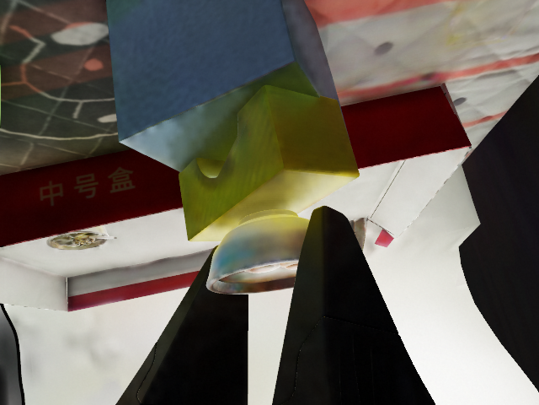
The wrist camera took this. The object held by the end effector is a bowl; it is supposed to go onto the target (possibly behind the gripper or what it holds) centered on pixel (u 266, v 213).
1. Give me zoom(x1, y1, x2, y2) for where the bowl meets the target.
zoom(130, 80, 440, 390)
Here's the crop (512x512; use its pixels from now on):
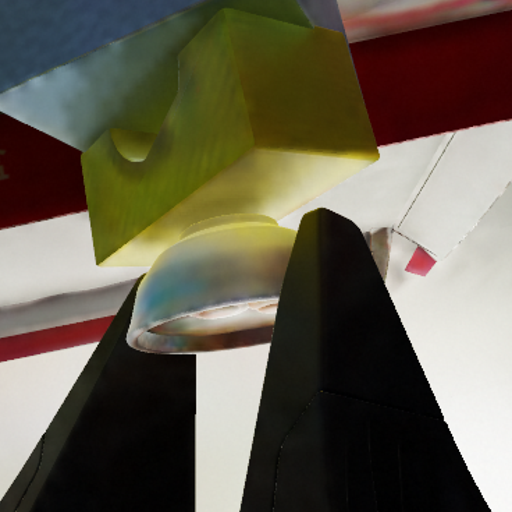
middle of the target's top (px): [225, 219]
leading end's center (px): [228, 231]
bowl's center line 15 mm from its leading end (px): [240, 308]
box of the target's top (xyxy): [93, 145, 385, 269]
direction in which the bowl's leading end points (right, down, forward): [-0.15, -0.92, 0.37]
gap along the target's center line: 3.1 mm
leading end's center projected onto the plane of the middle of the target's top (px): [225, 216]
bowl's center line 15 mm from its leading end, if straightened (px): [244, 307]
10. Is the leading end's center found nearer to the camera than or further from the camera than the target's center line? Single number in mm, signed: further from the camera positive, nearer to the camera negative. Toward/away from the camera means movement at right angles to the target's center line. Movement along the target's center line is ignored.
-2.2
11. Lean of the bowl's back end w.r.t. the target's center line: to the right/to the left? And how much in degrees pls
left, 3°
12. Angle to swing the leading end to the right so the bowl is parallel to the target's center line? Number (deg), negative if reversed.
-3
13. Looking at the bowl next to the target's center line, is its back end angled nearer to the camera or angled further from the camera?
nearer
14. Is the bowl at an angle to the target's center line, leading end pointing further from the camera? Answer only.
yes
